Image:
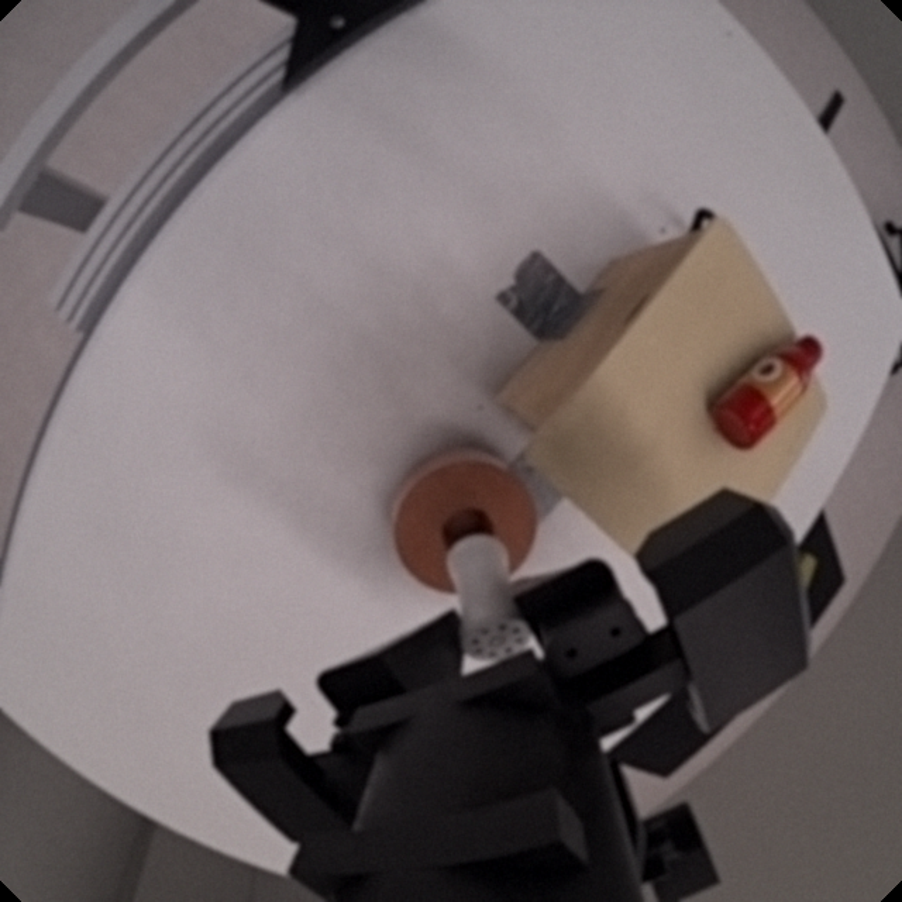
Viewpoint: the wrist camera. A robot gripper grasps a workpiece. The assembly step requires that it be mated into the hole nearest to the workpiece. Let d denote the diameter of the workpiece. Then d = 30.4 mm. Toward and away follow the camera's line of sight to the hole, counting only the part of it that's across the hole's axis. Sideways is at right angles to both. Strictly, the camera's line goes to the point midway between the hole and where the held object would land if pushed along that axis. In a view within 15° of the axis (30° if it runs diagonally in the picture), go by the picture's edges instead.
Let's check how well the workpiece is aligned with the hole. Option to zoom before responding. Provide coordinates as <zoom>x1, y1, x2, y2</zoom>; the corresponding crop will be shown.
<zoom>330, 460, 580, 710</zoom>
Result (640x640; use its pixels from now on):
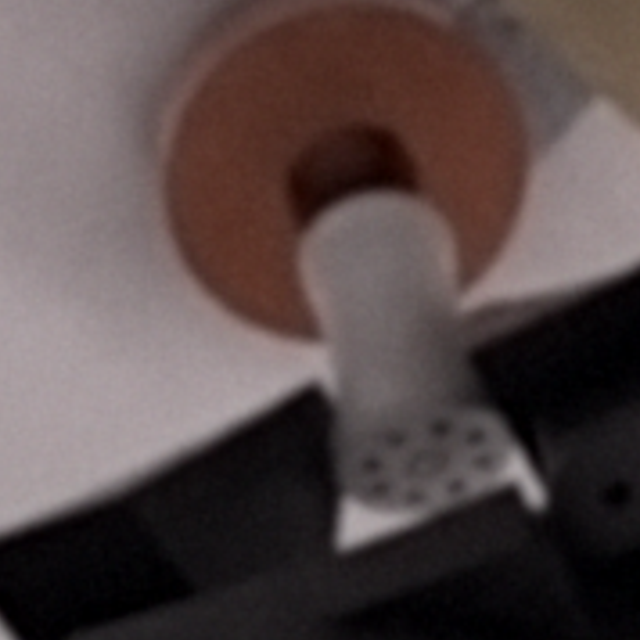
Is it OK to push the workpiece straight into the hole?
No. Swing the workpiece's tail end 7° to the right and 12° toward the viewer, pivoting on its leading end. Shift the workpiece 1 mm to the right and 3 mm away from the viewer. Then push it straight in.
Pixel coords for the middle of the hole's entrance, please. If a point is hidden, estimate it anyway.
x=352, y=187
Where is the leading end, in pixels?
x=374, y=249
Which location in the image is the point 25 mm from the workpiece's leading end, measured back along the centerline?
x=396, y=337
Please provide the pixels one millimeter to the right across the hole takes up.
4.3
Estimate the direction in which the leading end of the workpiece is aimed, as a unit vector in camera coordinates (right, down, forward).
[-0.11, -0.45, 0.89]
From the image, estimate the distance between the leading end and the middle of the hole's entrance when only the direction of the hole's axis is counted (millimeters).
35
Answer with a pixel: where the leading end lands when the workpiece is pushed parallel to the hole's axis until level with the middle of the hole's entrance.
x=343, y=180
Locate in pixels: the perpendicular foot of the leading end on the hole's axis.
x=385, y=256
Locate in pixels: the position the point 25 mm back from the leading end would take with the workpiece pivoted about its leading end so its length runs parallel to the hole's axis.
x=403, y=310
